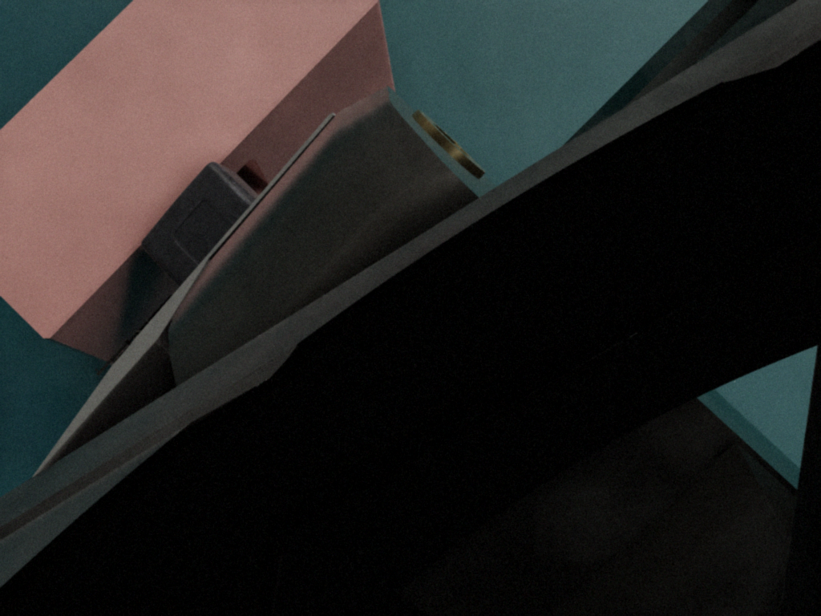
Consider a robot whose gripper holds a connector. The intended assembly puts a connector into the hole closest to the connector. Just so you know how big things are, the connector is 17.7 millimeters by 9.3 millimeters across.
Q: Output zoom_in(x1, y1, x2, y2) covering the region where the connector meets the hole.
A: zoom_in(0, 20, 370, 390)
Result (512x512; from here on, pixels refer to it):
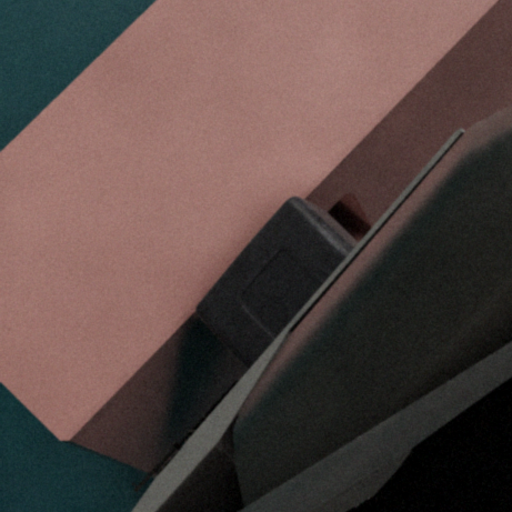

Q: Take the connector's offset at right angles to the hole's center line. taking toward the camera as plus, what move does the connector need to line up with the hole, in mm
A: -14.1 mm

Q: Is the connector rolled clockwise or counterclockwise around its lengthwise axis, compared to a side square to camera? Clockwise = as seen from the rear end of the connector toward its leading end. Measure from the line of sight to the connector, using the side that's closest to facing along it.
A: Counterclockwise

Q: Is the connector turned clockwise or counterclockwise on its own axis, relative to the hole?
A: Counterclockwise

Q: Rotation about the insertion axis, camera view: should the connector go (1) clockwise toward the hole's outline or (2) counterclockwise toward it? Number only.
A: 1
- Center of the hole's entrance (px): [302, 274]
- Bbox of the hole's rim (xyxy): [219, 187, 376, 354]
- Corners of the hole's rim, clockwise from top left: [350, 187], [376, 230], [257, 354], [219, 323]
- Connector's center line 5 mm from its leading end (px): [288, 287]
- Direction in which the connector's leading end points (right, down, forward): [-0.70, -0.68, 0.21]
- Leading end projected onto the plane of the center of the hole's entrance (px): [250, 249]
